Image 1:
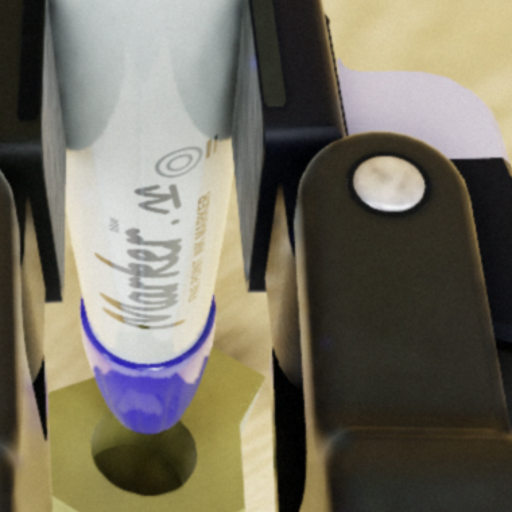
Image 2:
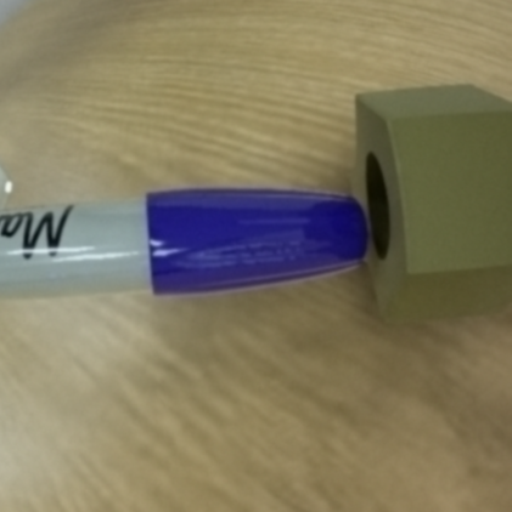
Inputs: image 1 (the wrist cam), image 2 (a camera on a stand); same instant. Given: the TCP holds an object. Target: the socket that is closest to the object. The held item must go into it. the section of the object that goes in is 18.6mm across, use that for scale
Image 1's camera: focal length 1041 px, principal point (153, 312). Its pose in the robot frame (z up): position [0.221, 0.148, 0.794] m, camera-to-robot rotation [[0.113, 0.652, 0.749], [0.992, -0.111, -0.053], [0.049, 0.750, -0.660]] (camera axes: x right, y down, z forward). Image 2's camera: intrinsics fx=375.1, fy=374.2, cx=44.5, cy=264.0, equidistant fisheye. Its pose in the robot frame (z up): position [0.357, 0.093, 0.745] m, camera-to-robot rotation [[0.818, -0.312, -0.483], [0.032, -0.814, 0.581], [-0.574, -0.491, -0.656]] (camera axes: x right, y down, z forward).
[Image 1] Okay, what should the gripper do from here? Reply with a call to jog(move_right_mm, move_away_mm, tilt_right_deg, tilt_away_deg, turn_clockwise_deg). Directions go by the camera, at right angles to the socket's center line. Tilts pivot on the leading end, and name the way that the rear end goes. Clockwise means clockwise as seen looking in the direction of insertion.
jog(2.0, -8.3, 5, 21, 0)
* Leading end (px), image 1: (148, 396)
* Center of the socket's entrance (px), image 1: (144, 448)
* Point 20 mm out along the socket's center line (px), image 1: (163, 385)
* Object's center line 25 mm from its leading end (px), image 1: (148, 350)
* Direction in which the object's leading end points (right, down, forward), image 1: [0.00, 0.39, 0.92]
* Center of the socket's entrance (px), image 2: (377, 205)
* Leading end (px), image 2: (351, 231)
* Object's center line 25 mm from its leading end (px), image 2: (244, 238)
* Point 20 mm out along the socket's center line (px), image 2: (283, 215)
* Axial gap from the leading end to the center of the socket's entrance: 5 mm
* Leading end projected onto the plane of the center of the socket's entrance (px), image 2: (372, 230)
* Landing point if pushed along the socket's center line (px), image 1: (144, 412)
